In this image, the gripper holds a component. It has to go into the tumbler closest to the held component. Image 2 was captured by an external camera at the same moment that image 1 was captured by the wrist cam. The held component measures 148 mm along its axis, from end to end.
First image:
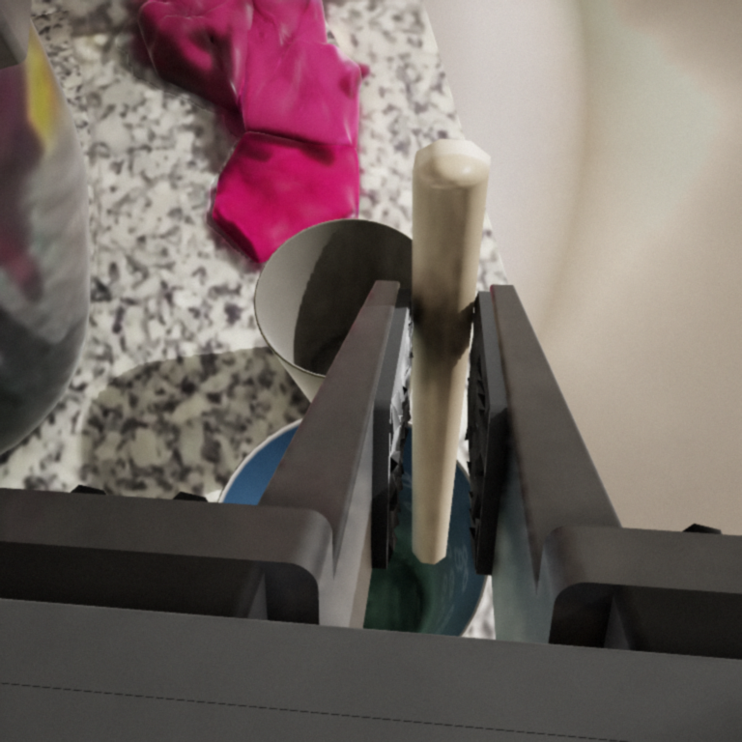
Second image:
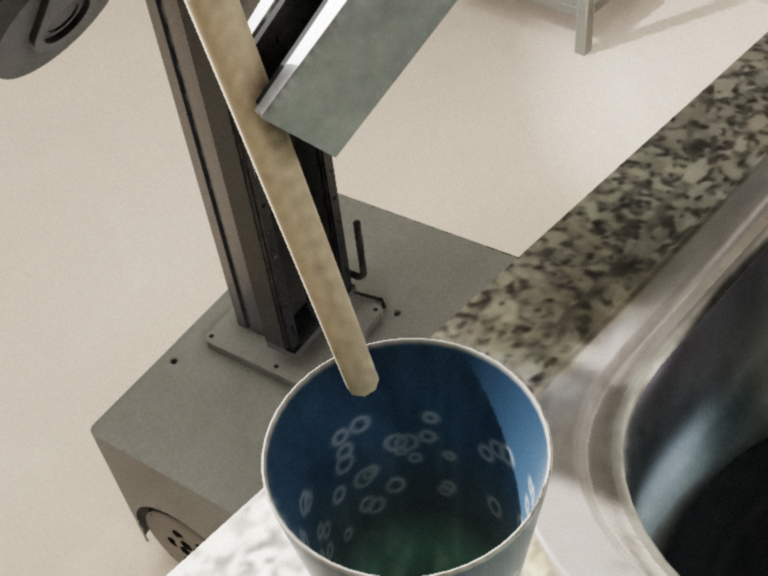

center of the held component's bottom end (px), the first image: (429, 547)
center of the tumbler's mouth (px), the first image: (347, 542)
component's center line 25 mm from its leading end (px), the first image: (431, 515)
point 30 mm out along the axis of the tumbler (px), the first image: (339, 519)
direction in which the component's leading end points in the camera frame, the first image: [0.05, 0.55, 0.83]
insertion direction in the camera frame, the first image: [0.05, 0.42, 0.91]
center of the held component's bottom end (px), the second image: (362, 382)
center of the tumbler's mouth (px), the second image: (405, 446)
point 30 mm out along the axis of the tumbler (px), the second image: (398, 385)
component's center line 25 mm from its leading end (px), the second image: (344, 337)
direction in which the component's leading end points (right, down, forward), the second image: [0.20, 0.62, 0.76]
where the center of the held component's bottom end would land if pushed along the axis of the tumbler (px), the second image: (364, 392)
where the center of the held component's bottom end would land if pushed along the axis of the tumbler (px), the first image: (429, 550)

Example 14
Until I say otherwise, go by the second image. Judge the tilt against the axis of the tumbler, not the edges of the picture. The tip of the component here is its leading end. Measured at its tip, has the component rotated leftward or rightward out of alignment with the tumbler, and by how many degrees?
Rightward, 7°

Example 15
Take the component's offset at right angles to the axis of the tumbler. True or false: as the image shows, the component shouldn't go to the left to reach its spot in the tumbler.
True

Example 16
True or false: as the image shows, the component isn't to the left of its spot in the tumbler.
False

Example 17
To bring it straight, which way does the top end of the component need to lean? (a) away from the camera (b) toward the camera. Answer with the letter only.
a

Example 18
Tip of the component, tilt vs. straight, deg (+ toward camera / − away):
-4°

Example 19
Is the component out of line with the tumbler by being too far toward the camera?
No

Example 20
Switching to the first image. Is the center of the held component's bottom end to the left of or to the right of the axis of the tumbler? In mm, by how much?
25 mm right

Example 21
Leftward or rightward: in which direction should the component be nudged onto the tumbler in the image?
Leftward
